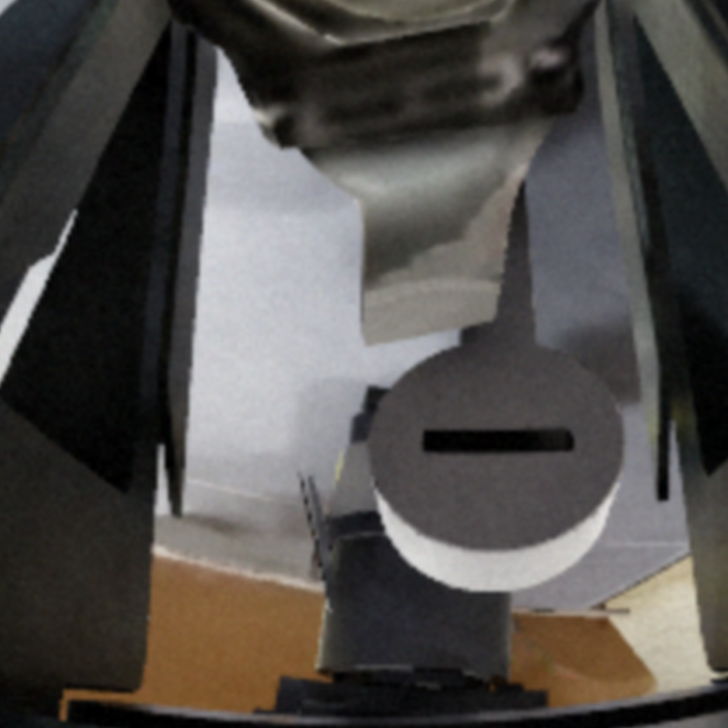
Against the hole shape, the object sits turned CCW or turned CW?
CCW
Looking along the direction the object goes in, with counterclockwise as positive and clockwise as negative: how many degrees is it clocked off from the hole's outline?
17°
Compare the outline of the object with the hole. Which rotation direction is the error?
Counterclockwise
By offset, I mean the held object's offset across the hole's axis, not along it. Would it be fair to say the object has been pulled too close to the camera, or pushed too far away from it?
pushed
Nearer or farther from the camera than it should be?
farther
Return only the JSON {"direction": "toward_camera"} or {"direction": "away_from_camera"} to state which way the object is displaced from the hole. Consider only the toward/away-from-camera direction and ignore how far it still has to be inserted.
{"direction": "away_from_camera"}
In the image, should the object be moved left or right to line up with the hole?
Right
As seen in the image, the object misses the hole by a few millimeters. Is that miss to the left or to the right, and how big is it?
To the left, 9.5 mm
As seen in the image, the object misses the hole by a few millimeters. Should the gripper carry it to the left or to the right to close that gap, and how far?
To the right, 9.5 mm
